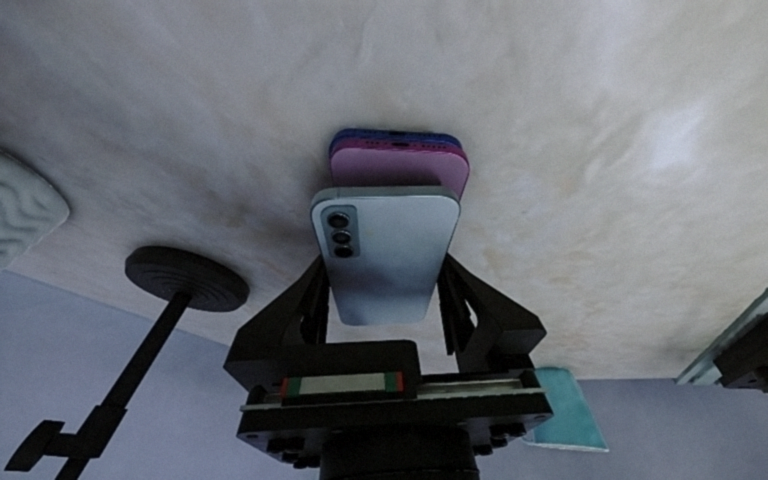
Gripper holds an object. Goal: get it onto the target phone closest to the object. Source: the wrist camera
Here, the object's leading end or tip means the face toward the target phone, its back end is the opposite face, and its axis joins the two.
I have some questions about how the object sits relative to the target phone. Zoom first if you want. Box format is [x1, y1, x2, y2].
[250, 90, 570, 410]
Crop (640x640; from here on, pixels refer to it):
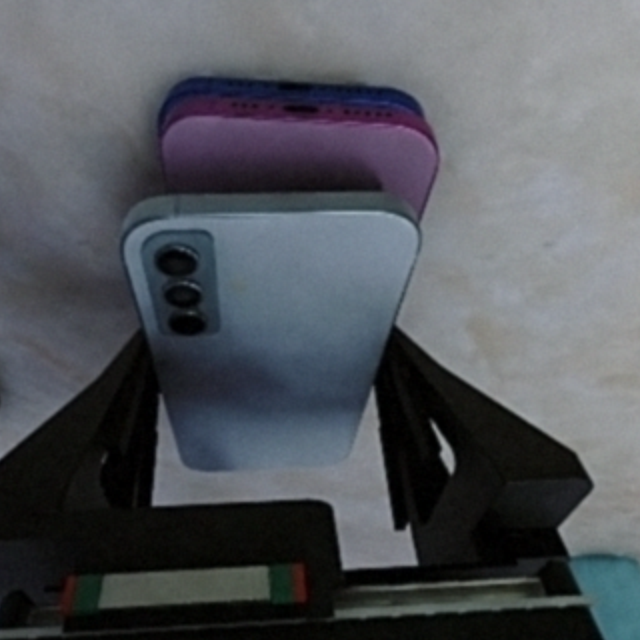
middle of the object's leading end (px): (267, 365)
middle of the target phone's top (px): (285, 311)
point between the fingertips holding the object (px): (265, 336)
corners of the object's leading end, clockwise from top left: (112, 193), (426, 187), (343, 450), (185, 456)
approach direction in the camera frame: [0.09, -0.77, 0.63]
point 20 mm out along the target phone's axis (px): (281, 359)
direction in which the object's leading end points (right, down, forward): [-0.05, -0.77, 0.64]
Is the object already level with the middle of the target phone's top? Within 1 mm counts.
no
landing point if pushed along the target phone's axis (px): (271, 324)
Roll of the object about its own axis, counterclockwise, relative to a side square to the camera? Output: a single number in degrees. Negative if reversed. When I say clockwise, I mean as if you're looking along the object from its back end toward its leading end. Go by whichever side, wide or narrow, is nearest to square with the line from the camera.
-3
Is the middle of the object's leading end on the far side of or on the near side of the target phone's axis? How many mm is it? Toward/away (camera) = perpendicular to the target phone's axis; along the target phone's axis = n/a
8.4 mm to the far side
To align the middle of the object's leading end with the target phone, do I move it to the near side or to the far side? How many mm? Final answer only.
8.4 mm to the near side
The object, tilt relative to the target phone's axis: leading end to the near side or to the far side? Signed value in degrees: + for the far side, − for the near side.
1
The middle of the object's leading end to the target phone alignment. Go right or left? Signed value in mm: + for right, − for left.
4.5
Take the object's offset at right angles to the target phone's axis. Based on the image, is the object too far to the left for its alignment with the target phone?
Yes
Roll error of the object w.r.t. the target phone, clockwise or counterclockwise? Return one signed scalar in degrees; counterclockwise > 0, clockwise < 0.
0
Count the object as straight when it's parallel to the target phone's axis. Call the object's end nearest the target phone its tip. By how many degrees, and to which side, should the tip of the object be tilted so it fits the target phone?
8° to the right
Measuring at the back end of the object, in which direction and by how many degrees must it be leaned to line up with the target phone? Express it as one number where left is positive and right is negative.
+8°
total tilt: 8 degrees
